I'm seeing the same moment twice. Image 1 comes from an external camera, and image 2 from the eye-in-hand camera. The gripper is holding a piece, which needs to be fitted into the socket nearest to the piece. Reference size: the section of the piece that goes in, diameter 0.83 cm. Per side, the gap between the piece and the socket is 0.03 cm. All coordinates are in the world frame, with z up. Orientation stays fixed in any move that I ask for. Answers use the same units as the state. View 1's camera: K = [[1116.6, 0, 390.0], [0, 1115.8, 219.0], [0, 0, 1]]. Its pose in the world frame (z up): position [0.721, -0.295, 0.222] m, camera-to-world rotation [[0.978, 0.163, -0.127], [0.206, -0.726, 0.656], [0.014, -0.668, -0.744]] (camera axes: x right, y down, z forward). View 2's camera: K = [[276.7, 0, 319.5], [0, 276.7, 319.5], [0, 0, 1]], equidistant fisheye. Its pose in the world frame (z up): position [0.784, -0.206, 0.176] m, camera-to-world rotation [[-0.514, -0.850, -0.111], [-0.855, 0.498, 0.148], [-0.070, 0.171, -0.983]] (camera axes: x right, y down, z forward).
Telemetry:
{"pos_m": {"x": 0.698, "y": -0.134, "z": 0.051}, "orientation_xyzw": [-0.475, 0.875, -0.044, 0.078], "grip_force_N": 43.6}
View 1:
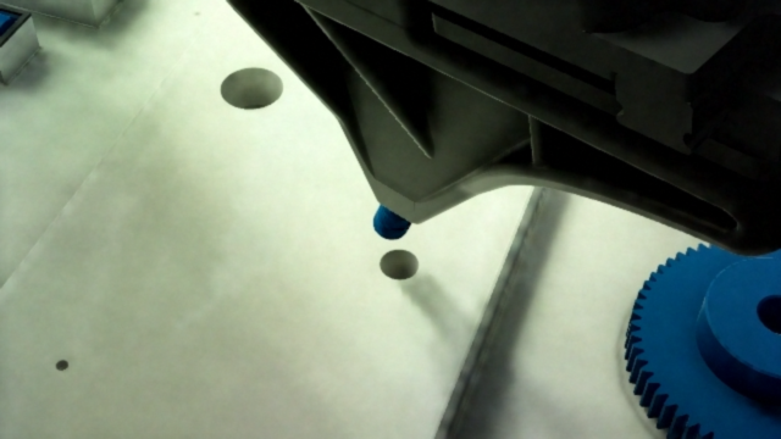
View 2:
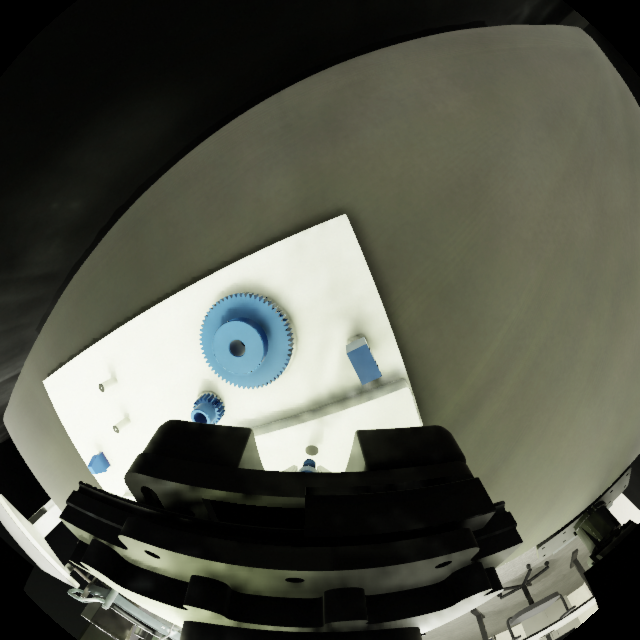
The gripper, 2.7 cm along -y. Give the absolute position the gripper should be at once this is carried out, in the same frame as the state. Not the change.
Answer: {"x": 0.698, "y": -0.161, "z": 0.051}
